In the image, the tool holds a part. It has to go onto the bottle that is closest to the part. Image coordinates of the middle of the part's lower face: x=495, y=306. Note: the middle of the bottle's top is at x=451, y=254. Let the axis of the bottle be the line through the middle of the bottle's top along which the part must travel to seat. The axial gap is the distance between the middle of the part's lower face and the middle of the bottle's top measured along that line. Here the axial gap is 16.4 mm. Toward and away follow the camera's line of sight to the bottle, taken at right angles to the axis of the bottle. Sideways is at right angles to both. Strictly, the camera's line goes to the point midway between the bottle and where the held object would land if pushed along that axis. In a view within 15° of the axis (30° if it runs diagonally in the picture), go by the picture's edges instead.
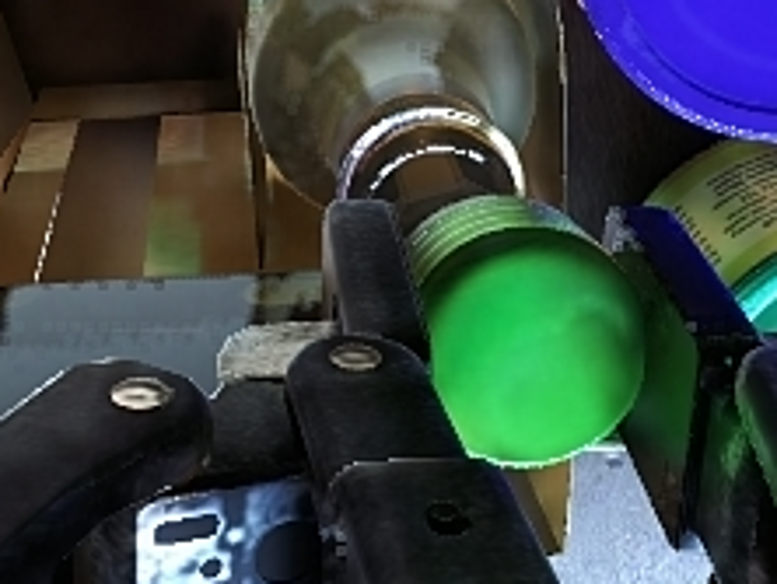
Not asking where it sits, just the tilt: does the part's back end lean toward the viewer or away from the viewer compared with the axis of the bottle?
Toward
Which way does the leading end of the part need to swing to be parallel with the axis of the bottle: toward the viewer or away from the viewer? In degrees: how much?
12° toward
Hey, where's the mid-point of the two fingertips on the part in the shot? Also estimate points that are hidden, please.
x=493, y=281
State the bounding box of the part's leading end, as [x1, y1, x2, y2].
[382, 194, 608, 416]
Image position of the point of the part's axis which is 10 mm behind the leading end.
x=511, y=329
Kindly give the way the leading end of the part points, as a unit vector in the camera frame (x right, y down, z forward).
[-0.01, -0.13, 0.99]
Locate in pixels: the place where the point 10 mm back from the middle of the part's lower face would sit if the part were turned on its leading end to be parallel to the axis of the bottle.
x=512, y=348
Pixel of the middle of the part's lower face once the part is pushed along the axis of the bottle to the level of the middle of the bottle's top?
x=472, y=246
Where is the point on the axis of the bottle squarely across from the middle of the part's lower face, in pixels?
x=472, y=315
